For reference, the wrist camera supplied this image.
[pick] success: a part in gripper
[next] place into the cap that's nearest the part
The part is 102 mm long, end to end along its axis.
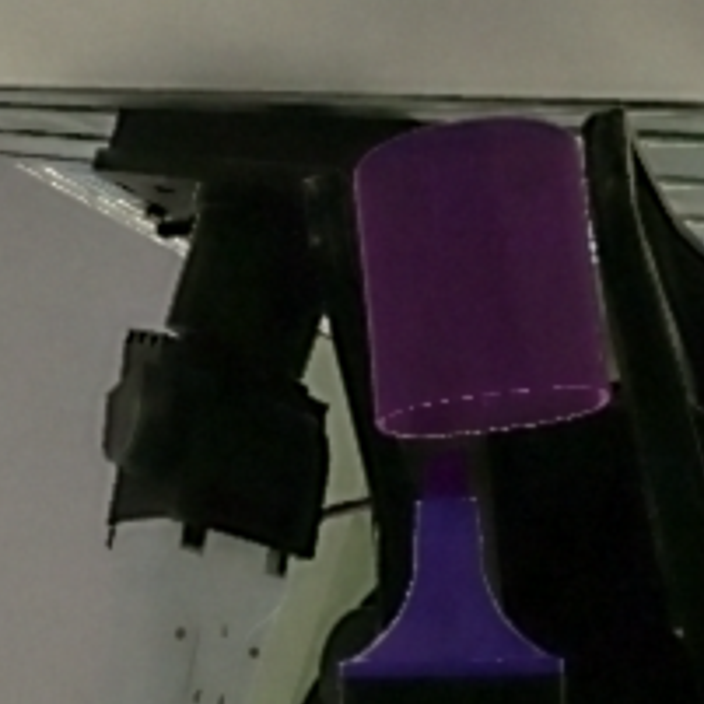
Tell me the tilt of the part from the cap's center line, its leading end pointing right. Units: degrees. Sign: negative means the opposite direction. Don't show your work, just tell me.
4.8

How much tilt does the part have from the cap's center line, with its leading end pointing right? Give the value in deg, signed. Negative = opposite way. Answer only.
4.8

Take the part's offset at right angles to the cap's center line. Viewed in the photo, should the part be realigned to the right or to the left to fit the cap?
Right

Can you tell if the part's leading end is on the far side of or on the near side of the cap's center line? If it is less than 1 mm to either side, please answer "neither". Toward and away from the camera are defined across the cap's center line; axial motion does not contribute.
Far side

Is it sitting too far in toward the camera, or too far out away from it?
Too far out away from it

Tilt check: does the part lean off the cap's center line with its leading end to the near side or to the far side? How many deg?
Near side, 4.3°

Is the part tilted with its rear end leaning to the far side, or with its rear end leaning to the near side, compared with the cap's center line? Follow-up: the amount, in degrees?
Far side, 4.3°

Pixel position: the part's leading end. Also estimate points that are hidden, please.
(446,446)

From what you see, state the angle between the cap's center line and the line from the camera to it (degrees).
74.9°

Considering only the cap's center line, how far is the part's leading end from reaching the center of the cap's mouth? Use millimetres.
1 mm

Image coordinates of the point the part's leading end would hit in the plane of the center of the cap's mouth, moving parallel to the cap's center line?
(445,435)
